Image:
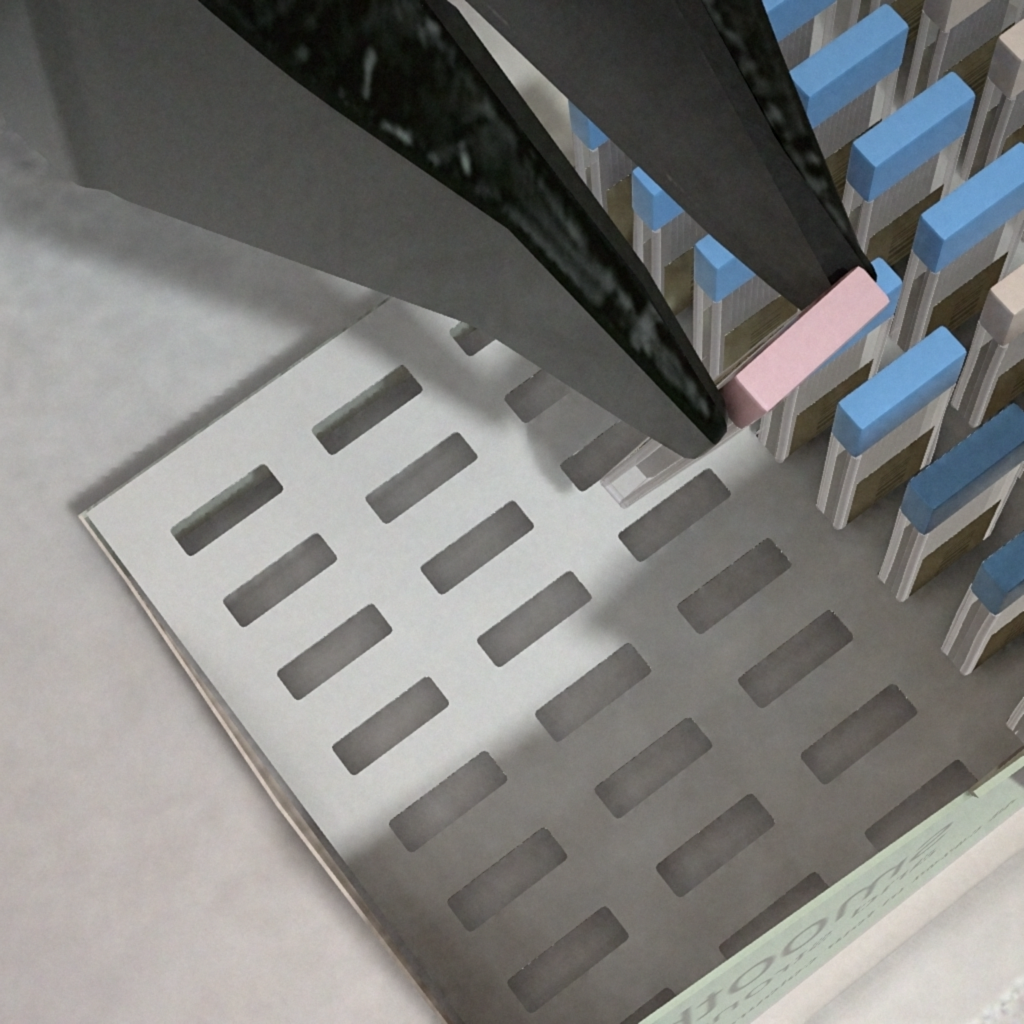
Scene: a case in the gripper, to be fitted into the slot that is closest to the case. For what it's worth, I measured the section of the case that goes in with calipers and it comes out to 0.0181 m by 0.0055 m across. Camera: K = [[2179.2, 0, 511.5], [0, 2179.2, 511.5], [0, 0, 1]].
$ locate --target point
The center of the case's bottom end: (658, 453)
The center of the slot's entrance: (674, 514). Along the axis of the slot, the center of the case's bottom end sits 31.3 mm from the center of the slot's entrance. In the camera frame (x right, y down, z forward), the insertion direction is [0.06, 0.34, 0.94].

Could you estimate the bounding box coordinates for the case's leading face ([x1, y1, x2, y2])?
[596, 395, 720, 512]
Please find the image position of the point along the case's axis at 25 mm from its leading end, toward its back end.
(702, 421)
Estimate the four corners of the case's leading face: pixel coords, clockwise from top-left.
(596, 482), (693, 395), (720, 425), (623, 512)
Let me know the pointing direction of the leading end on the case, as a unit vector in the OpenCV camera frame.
[-0.15, 0.13, 0.98]
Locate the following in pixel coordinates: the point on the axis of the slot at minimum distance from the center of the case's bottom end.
(676, 437)
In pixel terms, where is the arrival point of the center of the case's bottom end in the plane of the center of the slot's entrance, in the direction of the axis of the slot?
(658, 529)
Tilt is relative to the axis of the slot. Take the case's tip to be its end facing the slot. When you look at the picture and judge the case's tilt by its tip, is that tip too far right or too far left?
The tip is too far left.
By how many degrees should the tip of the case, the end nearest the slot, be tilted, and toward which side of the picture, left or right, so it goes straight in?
12° to the right
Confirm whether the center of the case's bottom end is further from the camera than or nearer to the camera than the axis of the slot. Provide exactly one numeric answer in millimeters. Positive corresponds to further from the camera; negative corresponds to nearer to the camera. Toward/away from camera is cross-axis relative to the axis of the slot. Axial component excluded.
-2.4
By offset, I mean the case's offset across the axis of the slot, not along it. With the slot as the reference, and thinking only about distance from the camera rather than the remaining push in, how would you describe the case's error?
Closer to the camera than the target
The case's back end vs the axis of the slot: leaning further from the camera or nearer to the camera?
Nearer
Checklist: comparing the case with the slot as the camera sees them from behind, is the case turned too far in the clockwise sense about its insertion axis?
No
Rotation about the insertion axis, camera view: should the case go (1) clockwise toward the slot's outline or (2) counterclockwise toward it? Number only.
1
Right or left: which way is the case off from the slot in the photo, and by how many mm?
Left, 2.4 mm
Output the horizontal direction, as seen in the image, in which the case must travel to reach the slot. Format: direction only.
right
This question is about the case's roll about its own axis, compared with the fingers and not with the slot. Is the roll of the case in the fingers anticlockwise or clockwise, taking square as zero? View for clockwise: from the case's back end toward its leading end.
Clockwise
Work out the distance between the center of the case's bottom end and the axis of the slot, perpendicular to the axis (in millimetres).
3.4
